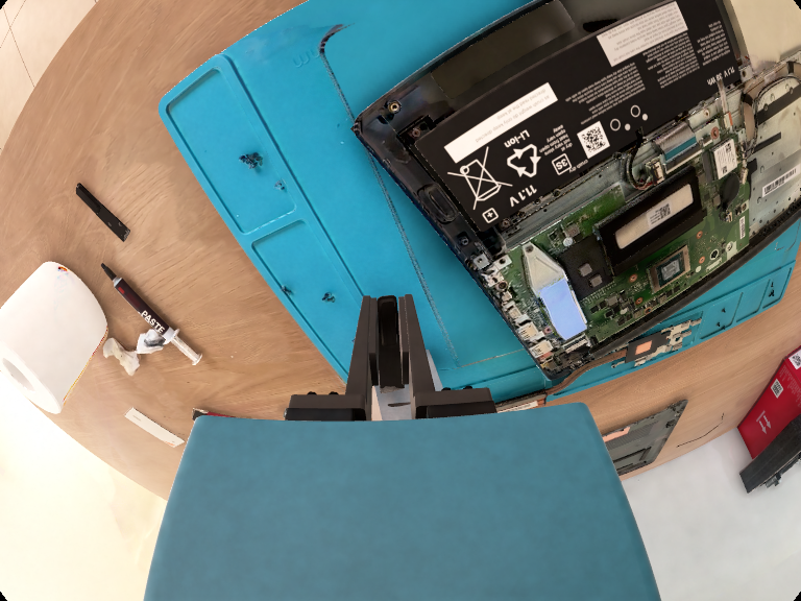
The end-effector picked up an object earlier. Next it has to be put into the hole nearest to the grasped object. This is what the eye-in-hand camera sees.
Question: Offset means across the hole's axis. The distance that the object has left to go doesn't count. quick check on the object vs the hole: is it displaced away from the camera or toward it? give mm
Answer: toward the camera, 1.8 mm
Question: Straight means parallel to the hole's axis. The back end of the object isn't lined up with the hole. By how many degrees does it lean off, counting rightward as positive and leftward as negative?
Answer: -13°
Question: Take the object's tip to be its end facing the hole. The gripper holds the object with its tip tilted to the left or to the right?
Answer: The tip is tilted to the right.
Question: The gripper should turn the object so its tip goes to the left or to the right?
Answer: So the tip goes to the left.
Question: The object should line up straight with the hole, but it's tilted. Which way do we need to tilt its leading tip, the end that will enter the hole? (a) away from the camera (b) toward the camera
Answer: a
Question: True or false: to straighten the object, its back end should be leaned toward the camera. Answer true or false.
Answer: true
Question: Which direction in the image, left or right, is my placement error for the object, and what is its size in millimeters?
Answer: Left, 6.4 mm
